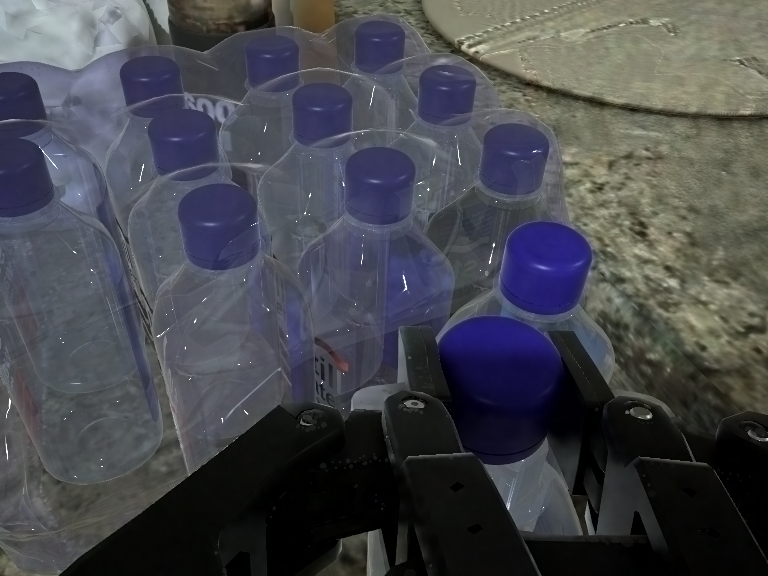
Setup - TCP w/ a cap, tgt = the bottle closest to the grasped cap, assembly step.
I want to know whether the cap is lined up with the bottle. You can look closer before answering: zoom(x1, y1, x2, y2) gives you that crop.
zoom(390, 290, 600, 500)
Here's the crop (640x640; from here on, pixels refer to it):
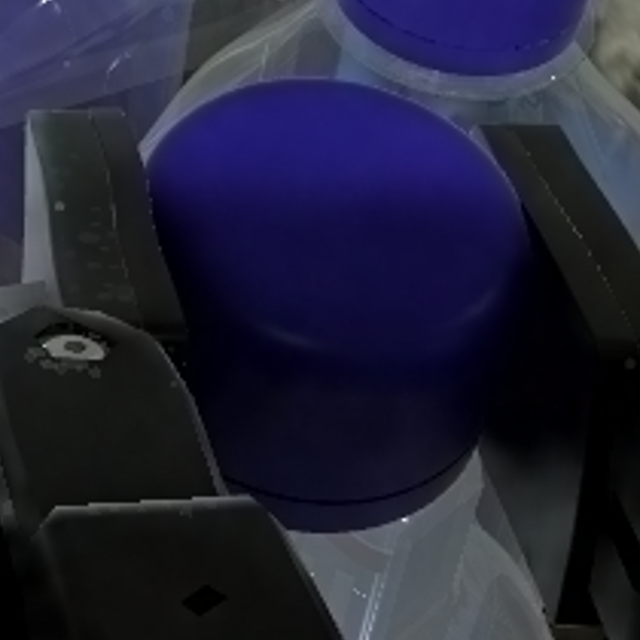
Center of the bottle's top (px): (344, 429)
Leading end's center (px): (295, 374)
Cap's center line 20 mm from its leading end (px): (338, 203)
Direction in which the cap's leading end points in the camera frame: [-0.06, 0.74, 0.67]
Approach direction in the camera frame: [-0.04, 0.76, 0.65]
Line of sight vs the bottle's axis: 39°
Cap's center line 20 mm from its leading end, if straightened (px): (334, 197)
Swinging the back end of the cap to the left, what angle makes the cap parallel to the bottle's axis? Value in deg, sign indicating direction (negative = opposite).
1
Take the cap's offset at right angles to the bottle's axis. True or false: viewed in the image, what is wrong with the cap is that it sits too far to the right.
False
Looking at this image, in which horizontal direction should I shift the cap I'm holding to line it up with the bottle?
To the right.
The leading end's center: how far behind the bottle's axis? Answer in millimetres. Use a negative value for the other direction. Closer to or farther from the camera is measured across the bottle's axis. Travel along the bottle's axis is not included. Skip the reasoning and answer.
-5
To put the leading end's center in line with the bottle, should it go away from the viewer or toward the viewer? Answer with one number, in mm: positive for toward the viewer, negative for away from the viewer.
-5
